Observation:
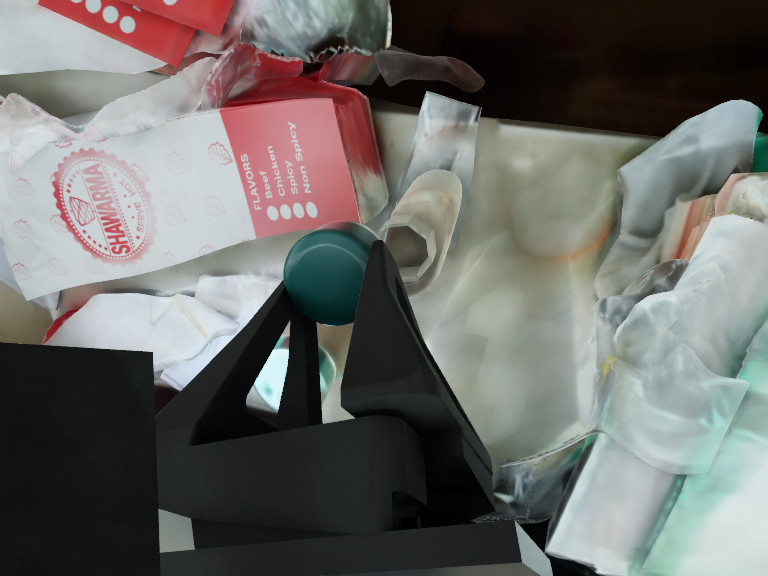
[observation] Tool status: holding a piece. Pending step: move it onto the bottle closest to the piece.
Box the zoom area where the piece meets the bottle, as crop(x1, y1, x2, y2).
crop(240, 130, 480, 370)
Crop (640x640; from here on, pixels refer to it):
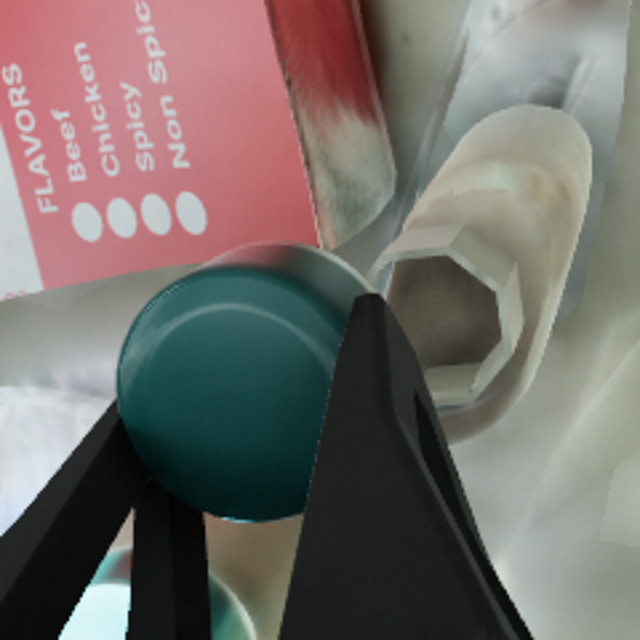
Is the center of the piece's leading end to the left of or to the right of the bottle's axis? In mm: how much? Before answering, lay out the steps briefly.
Leading end at (283, 358), bottle at (427, 330)
Gap along the axis ≈ 29.7 mm
Pushed straight on, it lands at (334, 305)
Its miss has a component of 92.9 px to the left
Scale that way ≈ 5.69 px/mm
Offset = 92.9 / 5.69 = 16.3 mm
Answer: left, 16.3 mm
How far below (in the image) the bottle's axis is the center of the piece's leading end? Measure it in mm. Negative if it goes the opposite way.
-3.4
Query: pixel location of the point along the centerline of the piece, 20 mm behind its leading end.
(242, 398)
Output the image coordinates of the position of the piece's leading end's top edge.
(281, 239)
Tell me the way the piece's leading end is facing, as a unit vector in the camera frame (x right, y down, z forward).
[0.19, -0.31, 0.93]
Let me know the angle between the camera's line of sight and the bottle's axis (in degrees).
20°
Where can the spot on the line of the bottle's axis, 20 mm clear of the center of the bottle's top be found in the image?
(403, 367)
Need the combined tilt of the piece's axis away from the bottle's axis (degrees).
4°
